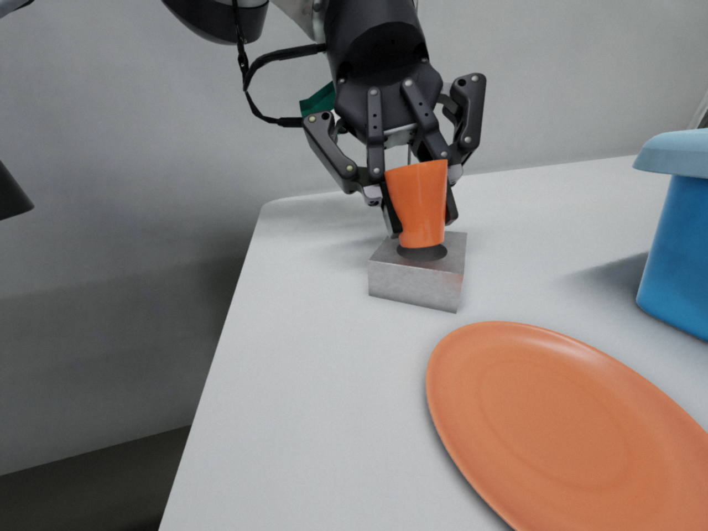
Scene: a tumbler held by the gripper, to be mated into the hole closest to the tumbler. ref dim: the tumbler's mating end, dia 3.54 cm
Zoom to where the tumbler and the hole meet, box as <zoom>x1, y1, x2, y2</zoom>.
<zoom>340, 130, 500, 290</zoom>
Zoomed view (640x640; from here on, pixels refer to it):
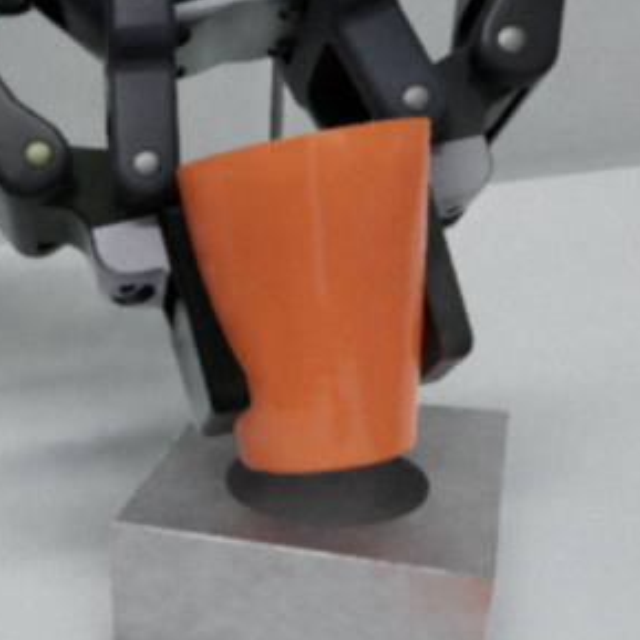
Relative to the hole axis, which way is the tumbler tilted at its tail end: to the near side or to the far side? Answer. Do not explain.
far side
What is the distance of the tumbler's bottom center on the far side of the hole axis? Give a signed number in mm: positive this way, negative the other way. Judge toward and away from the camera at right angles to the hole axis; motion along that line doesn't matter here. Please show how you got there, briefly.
Bottom at (326, 453), hole at (324, 479)
Gap along the axis ≈ 6.7 mm
Pushed straight in, it lands at (323, 486)
Its miss has a component of 6.9 px to the near side
Scale that way ≈ 2.38 px/mm
Offset = 6.9 / 2.38 = 2.9 mm
Final answer: -2.9
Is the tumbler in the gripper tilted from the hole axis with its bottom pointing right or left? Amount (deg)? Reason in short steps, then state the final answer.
Bottom at (326, 453)
50 mm back along its center line: (300, 163)
If it were straight, that would be at (350, 161)
The difference has a component of 51.8 px left
At about 6.39 px/mm, that's 51.8 / 6.39 = 8.1 mm
Its tail end leans asin(8.1 / 50) = 9° that way, so its bottom points right
Final answer: right, 9°
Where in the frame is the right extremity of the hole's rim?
(429, 485)
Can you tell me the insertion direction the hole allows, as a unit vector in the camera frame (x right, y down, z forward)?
[0.07, 0.87, 0.50]
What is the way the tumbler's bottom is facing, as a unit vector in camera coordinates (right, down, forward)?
[0.16, 0.95, 0.27]
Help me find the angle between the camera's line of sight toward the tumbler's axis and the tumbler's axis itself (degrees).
78°
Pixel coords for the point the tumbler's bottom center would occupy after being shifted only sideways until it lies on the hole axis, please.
(327, 446)
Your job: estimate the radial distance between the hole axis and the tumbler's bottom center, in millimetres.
2.9 mm
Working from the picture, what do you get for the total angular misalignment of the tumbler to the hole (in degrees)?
15°
